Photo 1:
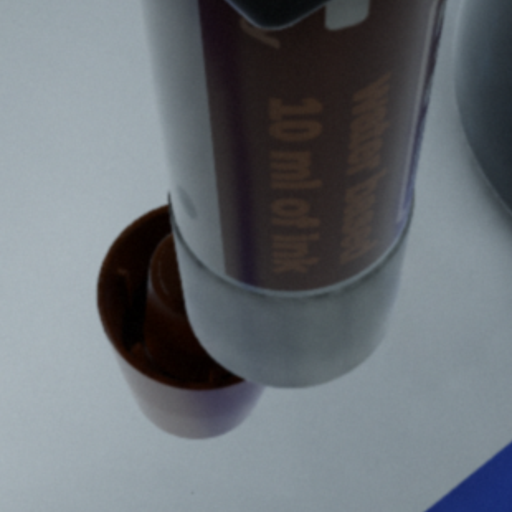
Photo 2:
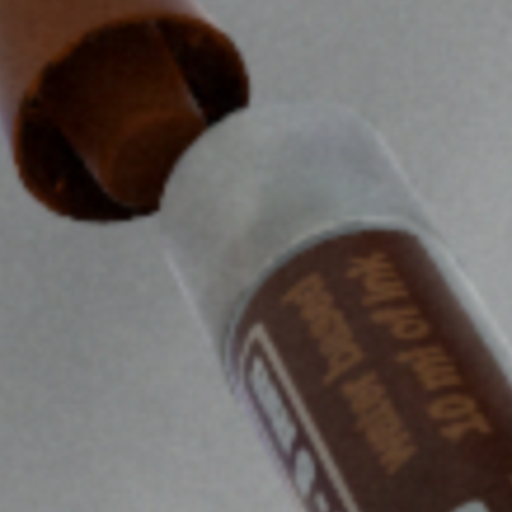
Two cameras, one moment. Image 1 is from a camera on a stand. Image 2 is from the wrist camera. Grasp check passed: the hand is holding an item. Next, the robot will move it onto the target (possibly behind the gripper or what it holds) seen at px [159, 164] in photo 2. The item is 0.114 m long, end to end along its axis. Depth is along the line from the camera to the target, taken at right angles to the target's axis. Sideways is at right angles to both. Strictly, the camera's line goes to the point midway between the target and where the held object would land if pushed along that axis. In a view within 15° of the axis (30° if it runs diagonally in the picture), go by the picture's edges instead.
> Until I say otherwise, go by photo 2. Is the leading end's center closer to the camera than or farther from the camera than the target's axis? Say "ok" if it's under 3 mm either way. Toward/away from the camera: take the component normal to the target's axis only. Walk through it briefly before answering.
Photo 2: leading end at (275, 200), target at (159, 164)
Photo 1: leading end at (290, 292), target at (199, 267)
Let g be the gap along the axis, d the offset away from photo 2's camera, and s the offset to the right in photo 2
s ≈ 5.7 mm
In photo 2 it looks 6.6 mm out along the axis: 0.67 g + 0.75 d - 0.02 s = 6.6
In photo 1 it looks -1.8 mm out along the axis: 0.41 g - 0.83 d + 0.37 s = -1.8
Solving: g = 3.1 mm, d = 6.2 mm
Final answer: Farther

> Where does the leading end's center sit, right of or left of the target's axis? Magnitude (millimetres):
Right, 5.7 mm

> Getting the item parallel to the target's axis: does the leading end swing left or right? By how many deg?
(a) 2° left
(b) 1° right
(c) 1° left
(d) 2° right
a
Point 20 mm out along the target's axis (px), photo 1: (202, 152)
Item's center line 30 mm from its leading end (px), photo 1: (291, 68)
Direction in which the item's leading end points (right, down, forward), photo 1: [0.02, 0.31, 0.95]
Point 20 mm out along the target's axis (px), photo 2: (264, 336)
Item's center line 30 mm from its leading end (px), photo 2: (419, 455)
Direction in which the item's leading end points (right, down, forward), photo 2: [-0.29, -0.45, 0.85]
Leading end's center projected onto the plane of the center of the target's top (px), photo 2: (259, 175)
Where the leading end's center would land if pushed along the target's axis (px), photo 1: (287, 307)

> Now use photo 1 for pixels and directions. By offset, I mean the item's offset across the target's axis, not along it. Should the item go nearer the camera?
No

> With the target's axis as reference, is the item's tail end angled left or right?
Left

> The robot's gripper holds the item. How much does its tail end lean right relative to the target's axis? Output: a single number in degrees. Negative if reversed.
-5
